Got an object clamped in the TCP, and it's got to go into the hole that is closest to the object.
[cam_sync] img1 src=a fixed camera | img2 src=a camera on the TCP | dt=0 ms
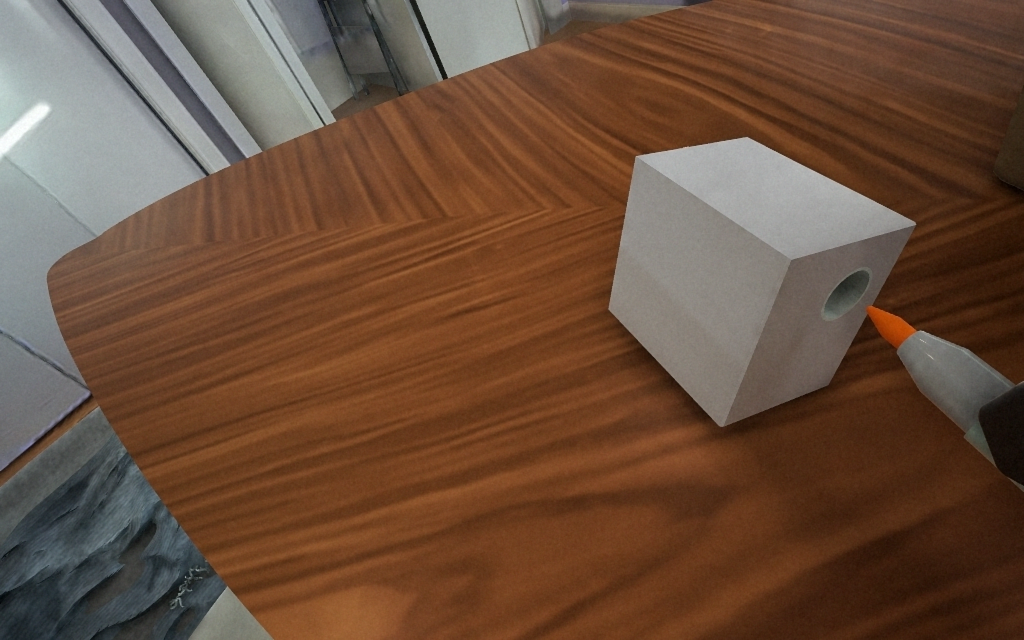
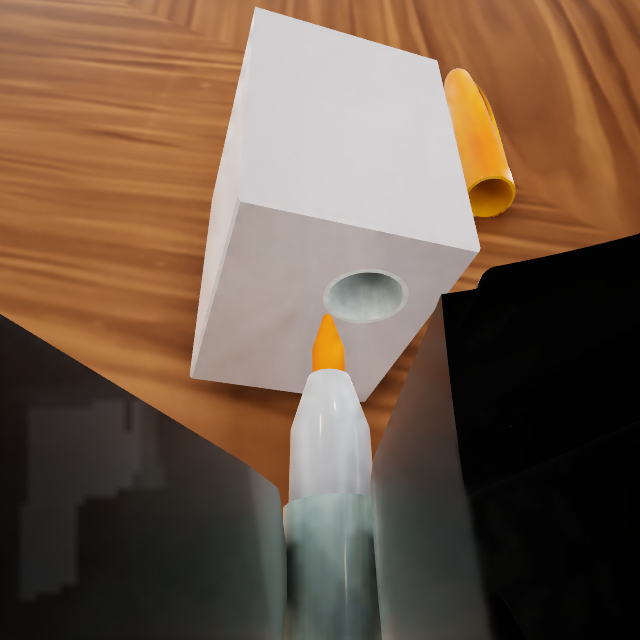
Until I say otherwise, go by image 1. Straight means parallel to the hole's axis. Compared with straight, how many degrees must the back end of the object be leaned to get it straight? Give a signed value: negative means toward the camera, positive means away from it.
-7°
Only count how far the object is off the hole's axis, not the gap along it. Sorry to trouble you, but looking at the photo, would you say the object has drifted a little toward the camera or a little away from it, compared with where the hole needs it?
toward
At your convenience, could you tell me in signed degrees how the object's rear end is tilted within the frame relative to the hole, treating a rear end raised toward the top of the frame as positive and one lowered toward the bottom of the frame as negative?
-6°
